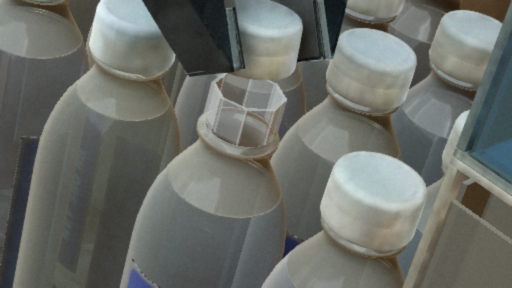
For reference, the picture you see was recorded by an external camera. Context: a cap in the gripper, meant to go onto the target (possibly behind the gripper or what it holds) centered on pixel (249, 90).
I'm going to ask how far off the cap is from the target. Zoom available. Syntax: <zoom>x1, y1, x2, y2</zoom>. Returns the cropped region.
<zoom>160, 0, 340, 180</zoom>
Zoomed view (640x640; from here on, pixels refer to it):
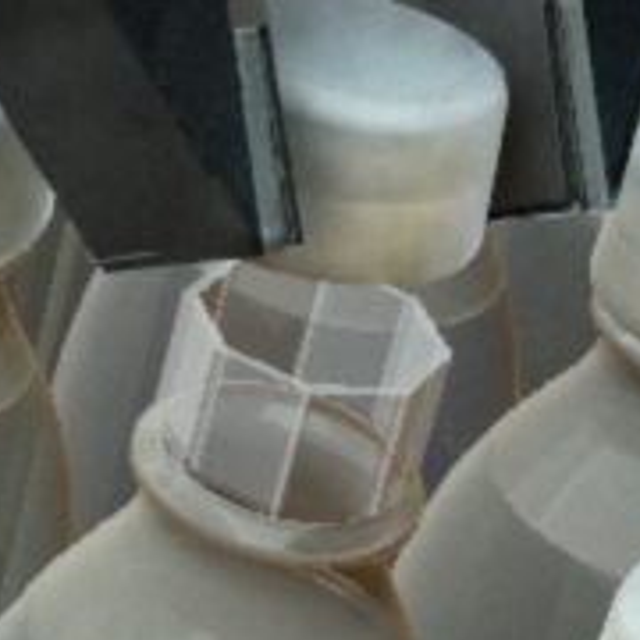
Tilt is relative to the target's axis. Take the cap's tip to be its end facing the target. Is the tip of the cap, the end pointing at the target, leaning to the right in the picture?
Yes
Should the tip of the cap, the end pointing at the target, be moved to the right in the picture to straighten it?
No
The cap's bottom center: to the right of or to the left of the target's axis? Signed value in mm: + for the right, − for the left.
-3
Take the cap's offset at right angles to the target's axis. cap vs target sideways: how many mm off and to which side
3 mm, left
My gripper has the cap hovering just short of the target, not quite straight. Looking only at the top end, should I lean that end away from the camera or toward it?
Toward the camera.
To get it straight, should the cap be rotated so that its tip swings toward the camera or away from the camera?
Away from the camera
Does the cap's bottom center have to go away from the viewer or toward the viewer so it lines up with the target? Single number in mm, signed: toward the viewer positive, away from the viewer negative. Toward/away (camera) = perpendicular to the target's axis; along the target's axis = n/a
5
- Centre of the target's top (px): (318, 323)
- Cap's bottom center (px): (318, 215)
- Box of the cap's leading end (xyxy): [154, 147, 481, 287]
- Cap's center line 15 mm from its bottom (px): (345, 74)
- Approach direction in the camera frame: [-0.23, 0.82, 0.52]
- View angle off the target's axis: 61°
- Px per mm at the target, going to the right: 10.2
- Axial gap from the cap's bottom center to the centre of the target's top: 9 mm
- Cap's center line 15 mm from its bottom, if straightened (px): (353, 82)
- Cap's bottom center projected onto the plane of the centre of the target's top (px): (298, 290)
